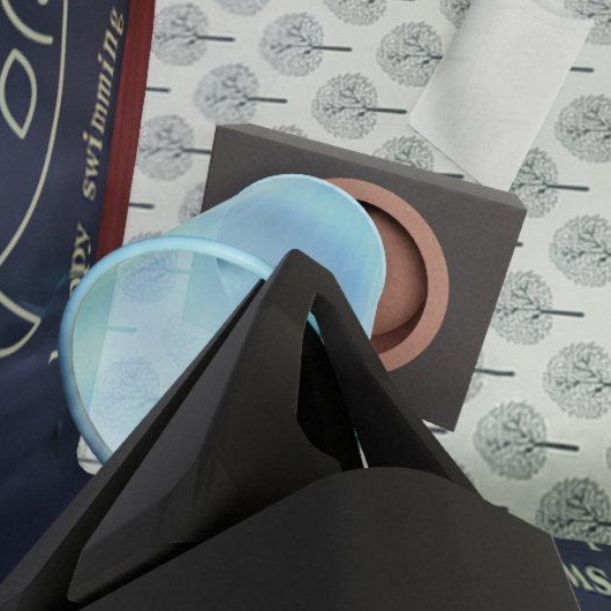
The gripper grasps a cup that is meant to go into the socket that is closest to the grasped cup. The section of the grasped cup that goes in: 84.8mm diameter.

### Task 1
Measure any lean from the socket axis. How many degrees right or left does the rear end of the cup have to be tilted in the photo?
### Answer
3° left.
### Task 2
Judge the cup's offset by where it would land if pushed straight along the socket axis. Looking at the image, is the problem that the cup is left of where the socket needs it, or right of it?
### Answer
It's left of it.
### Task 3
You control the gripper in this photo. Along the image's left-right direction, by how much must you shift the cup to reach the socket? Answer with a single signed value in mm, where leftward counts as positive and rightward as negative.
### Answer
-16.4 mm
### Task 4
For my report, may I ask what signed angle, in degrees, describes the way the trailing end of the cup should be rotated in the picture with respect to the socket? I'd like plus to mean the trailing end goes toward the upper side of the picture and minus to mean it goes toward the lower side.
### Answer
+4°
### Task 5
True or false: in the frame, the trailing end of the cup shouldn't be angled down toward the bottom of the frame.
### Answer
True
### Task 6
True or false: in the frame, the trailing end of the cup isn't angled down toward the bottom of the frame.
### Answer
False
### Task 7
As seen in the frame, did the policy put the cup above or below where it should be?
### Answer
Above
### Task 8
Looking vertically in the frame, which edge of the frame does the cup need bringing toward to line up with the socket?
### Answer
The bottom edge
